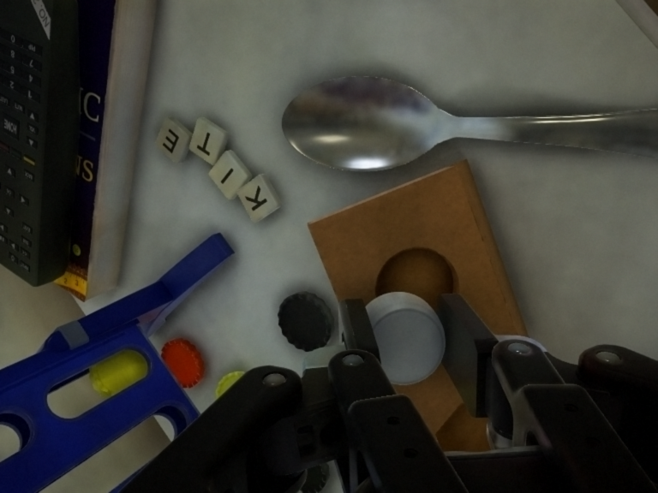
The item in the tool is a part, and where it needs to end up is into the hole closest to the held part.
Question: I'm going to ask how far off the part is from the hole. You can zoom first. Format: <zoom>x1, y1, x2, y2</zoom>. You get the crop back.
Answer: <zoom>220, 160, 500, 440</zoom>
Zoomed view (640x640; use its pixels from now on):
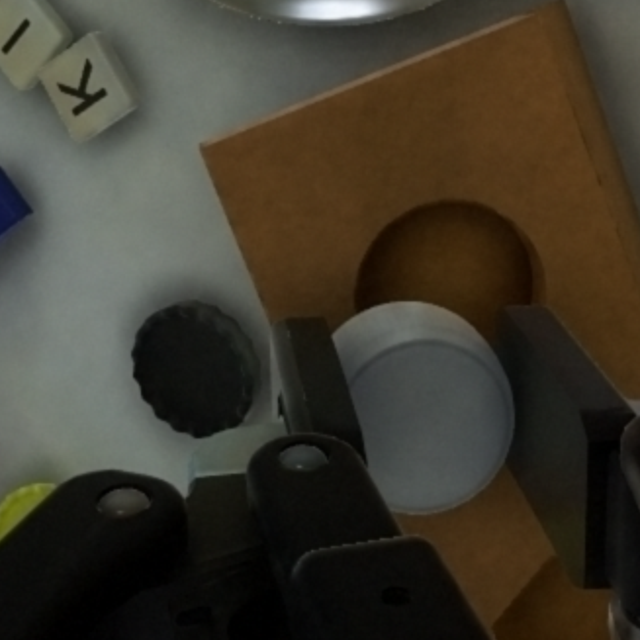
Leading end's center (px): (403, 395)
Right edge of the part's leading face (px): (499, 393)
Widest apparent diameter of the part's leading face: 195 px
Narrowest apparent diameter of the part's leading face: 184 px
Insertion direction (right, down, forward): [-0.04, -0.11, 0.99]
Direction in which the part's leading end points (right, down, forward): [-0.07, -0.16, 0.98]
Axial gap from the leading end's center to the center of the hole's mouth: 15.6 mm
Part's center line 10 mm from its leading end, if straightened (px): (415, 415)
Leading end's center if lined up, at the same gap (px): (473, 316)
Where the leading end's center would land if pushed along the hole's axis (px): (386, 369)
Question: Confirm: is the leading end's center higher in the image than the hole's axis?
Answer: No
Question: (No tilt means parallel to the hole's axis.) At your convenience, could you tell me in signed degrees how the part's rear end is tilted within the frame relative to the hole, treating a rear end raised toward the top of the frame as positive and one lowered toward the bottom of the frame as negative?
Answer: -3°
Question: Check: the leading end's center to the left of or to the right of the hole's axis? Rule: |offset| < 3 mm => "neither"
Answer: Left
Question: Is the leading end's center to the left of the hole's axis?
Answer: Yes
